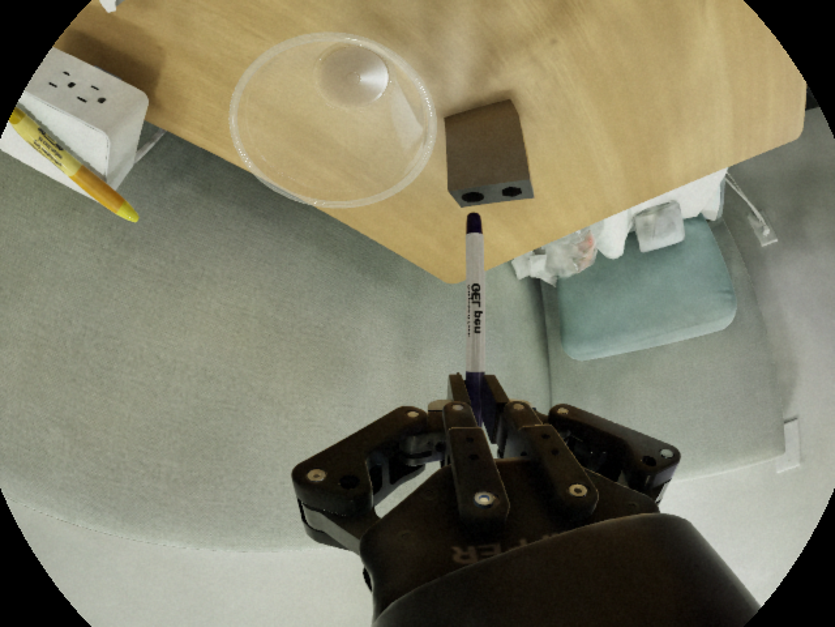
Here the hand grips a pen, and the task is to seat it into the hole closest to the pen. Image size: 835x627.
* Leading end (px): [473, 213]
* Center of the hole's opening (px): [472, 197]
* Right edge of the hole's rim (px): [484, 196]
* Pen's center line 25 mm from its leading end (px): [474, 253]
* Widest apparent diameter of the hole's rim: 23 px
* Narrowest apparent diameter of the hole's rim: 10 px
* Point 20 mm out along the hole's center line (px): [474, 227]
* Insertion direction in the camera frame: [0.01, -0.99, 0.10]
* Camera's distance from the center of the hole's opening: 19.6 cm
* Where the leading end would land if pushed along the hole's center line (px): [472, 195]
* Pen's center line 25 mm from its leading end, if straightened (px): [475, 253]

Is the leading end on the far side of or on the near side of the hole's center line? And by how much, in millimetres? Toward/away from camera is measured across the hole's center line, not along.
Near side, 3.0 mm

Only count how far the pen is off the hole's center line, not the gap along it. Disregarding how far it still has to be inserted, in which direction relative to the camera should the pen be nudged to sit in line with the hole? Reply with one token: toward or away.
away

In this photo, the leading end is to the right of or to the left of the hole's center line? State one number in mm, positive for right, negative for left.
-0.1

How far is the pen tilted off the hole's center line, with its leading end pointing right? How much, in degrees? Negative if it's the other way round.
1
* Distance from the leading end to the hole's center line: 3.0 mm
